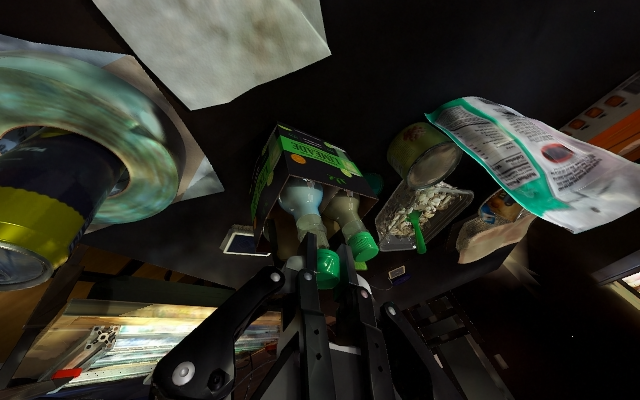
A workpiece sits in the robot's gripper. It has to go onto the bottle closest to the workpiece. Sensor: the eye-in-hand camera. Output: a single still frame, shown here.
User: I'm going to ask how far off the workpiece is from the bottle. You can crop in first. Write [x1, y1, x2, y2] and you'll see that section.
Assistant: [270, 220, 370, 320]
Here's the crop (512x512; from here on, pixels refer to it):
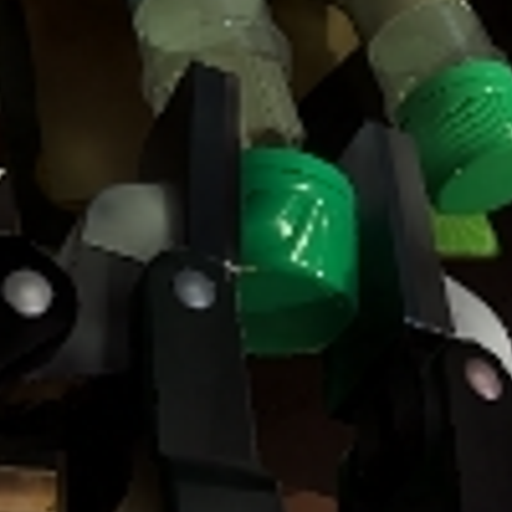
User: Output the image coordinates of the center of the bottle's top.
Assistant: (244, 160)
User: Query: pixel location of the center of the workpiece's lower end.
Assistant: (270, 197)
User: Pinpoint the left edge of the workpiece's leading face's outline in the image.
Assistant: (189, 201)
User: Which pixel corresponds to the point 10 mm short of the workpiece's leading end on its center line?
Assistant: (267, 258)
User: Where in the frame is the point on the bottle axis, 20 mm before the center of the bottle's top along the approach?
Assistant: (280, 279)
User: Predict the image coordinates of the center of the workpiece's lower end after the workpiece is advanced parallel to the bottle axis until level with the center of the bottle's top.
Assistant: (254, 144)
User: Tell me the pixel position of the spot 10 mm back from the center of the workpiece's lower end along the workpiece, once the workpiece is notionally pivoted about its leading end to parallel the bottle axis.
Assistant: (290, 259)
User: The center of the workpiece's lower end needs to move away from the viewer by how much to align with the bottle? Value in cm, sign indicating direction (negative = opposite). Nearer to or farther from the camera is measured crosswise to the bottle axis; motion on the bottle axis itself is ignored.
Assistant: 0.4
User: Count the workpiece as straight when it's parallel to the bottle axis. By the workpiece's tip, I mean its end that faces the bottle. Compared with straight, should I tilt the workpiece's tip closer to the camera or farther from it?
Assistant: Closer to the camera.
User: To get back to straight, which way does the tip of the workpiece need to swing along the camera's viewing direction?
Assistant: Toward the camera
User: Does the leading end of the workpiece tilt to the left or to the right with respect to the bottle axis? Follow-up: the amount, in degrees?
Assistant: 18° right
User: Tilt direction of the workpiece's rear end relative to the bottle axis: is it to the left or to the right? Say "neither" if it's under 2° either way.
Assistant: left
